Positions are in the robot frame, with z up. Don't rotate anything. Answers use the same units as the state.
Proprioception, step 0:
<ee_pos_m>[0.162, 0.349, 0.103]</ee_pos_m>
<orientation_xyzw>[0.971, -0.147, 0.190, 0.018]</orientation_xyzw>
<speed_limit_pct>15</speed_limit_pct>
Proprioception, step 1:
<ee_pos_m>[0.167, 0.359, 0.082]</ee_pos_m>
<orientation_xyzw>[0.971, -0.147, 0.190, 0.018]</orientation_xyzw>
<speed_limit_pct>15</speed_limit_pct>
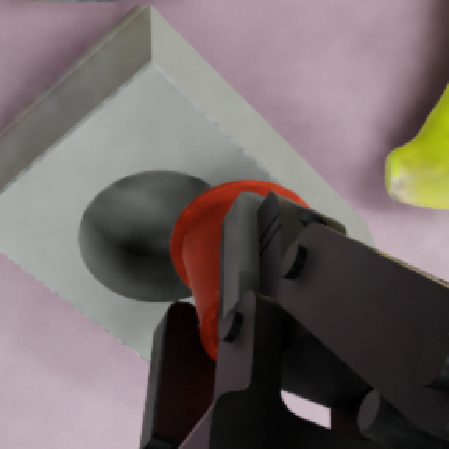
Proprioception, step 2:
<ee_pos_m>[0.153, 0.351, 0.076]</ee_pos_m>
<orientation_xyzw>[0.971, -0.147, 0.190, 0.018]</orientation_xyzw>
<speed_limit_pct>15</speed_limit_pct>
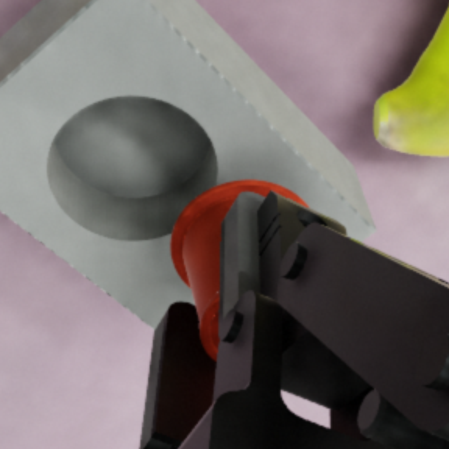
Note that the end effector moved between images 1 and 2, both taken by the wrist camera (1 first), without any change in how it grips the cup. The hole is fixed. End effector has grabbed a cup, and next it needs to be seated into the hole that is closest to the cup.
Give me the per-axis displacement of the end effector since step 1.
[-0.014, -0.008, -0.006]
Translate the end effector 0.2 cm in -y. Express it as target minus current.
[0.000, -0.002, 0.000]
